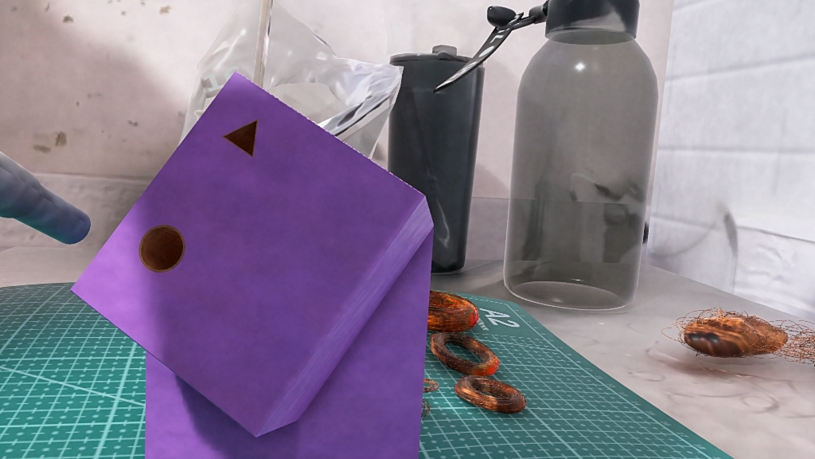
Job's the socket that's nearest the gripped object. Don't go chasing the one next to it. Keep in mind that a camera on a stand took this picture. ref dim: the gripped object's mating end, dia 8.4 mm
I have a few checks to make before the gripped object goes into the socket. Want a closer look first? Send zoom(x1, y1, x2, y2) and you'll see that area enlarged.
zoom(0, 80, 270, 350)
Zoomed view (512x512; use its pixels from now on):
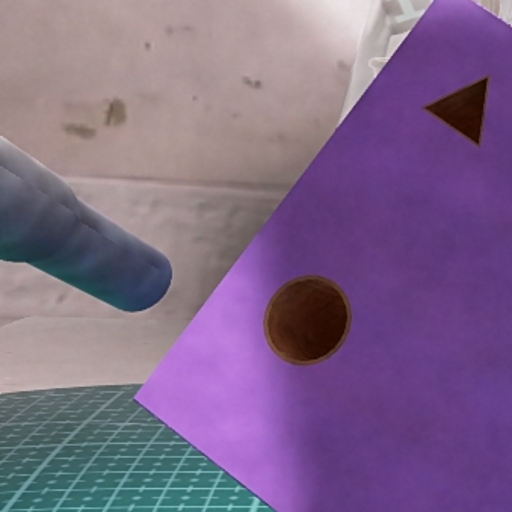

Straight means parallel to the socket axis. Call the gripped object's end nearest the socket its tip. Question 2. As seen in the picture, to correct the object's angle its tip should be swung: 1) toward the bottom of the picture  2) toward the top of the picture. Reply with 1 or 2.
2

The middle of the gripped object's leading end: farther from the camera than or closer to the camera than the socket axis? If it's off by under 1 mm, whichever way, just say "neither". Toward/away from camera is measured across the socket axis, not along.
Farther

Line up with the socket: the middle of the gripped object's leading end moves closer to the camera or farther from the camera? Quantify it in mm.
Closer, 3.9 mm

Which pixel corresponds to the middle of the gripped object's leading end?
(144, 282)

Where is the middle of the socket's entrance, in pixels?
(307, 320)

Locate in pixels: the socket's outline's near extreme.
(344, 331)

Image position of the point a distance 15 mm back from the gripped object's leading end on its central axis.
(42, 224)

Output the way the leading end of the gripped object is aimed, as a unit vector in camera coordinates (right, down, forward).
[0.06, 0.32, 0.95]

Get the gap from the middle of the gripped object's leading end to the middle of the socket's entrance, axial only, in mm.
23.9 mm

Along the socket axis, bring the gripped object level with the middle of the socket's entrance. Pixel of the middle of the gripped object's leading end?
(272, 322)

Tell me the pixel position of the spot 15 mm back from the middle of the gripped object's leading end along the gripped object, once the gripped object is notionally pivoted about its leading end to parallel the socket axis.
(33, 248)
